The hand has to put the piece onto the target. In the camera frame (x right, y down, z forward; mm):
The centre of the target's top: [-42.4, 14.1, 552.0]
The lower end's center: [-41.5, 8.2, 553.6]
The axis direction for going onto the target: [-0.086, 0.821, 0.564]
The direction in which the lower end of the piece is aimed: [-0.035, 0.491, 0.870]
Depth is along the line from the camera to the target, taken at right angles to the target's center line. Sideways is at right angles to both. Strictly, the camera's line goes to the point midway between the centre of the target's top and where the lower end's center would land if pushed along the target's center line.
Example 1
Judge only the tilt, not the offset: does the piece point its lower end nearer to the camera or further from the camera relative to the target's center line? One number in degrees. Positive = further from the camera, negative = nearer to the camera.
26.0
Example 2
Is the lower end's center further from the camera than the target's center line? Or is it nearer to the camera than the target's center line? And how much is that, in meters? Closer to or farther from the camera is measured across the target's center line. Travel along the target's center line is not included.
Further, 0.0047 m
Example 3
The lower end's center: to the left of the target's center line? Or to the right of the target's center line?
Right
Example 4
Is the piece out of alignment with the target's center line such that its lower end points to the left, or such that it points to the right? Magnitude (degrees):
Right, 3.2°
